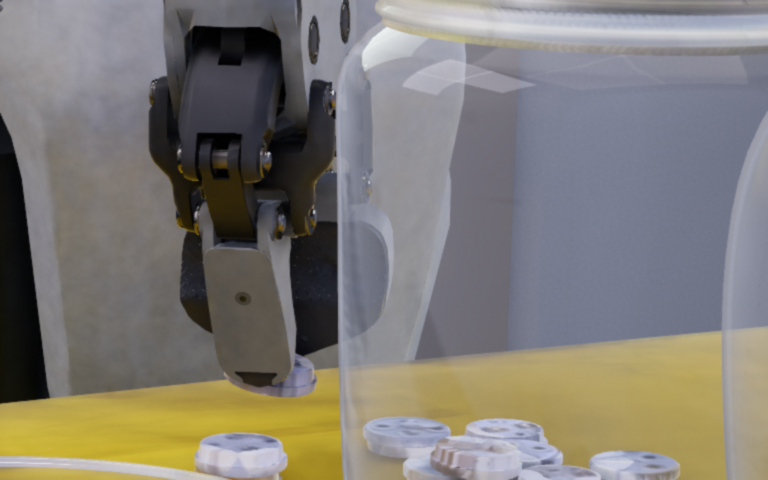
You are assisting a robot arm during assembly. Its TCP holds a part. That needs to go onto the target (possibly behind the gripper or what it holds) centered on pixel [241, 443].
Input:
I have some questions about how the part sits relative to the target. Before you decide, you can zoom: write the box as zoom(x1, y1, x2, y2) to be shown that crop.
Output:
zoom(150, 260, 370, 480)
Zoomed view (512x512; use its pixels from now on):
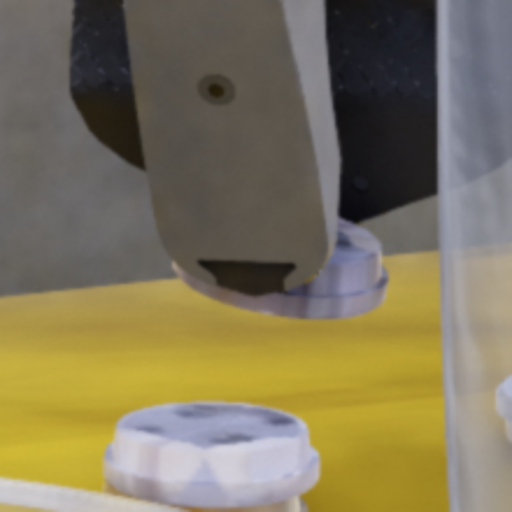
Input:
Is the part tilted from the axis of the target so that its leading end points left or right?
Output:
Left
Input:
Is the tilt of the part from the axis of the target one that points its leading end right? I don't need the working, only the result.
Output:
No
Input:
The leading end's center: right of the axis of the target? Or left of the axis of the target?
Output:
Right
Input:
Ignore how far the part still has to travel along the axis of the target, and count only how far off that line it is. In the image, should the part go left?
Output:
Yes
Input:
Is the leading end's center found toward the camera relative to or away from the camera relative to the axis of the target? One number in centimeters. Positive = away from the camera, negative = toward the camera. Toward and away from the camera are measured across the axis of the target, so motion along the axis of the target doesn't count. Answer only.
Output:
0.58
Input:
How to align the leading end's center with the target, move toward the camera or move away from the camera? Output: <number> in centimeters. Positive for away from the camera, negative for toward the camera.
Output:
-0.58
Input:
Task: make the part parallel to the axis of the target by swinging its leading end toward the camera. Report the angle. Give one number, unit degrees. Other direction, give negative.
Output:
4
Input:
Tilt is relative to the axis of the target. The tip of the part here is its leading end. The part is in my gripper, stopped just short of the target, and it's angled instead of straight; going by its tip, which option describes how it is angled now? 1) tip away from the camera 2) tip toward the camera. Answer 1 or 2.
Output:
1
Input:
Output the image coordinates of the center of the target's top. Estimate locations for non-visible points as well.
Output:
(212, 426)
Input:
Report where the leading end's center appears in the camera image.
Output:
(278, 284)
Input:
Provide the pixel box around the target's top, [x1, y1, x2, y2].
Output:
[115, 401, 308, 451]
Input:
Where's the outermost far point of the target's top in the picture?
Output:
(213, 401)
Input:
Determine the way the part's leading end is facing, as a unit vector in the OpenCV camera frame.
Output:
[-0.17, 0.95, 0.25]
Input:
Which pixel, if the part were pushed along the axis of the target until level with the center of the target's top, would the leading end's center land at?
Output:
(275, 414)
